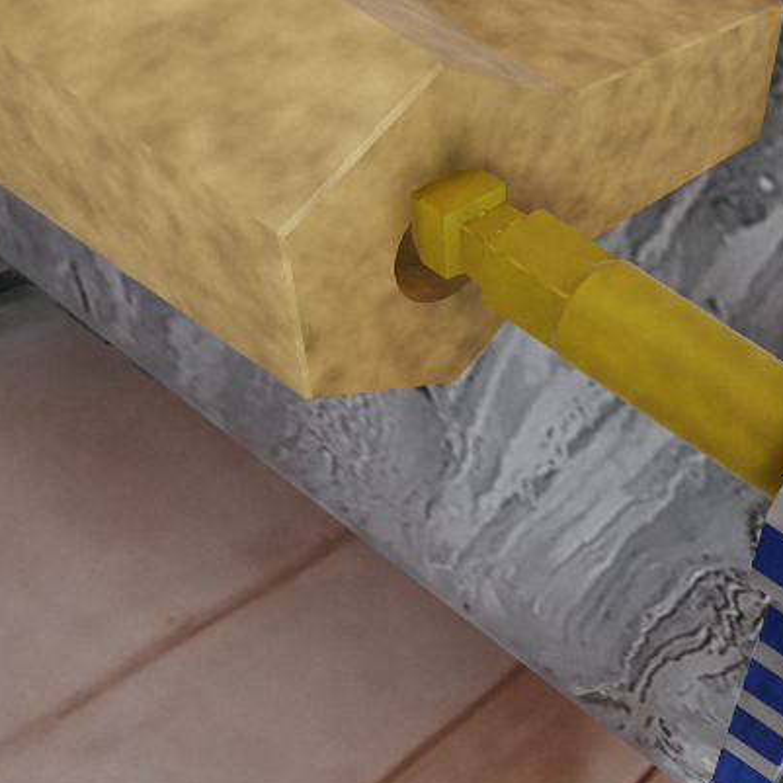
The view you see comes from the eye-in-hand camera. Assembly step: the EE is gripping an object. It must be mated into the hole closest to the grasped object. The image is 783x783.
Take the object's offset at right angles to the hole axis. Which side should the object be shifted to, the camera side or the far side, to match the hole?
The far side, 6.3 mm.
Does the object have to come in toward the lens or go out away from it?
out
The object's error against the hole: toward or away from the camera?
Toward
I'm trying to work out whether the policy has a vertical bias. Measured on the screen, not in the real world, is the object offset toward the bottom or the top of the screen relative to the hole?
Top
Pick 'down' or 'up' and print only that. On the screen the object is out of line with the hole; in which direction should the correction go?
down
